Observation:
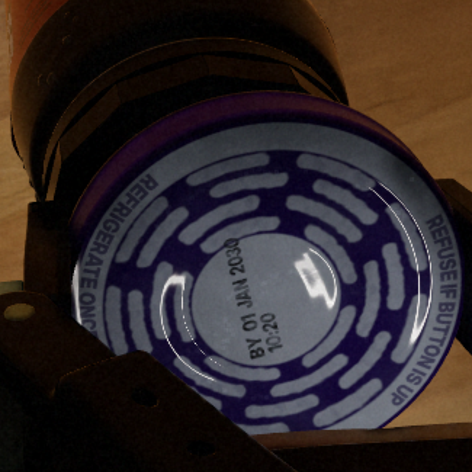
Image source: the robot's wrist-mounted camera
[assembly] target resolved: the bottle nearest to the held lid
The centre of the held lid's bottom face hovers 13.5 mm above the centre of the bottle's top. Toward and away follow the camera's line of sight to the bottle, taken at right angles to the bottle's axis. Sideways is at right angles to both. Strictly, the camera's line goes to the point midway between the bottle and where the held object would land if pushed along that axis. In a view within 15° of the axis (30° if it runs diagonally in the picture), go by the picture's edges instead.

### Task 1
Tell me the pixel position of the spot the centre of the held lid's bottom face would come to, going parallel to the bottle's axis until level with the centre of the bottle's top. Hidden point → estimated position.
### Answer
[233, 222]

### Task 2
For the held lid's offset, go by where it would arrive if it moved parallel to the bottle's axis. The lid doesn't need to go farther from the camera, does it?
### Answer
No, it doesn't.

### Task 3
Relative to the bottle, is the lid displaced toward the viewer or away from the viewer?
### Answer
Away from the viewer

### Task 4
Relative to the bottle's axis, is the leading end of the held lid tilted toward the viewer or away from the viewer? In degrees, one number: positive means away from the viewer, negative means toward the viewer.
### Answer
14

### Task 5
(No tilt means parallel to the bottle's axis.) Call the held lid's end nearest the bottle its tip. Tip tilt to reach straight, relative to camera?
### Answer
14° toward the camera.

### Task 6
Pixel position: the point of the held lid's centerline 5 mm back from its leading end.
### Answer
[260, 290]

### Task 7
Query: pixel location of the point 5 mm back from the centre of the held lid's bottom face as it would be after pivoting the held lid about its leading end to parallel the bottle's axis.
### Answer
[260, 296]

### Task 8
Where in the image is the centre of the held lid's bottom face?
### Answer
[252, 275]

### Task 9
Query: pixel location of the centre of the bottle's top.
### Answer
[210, 214]
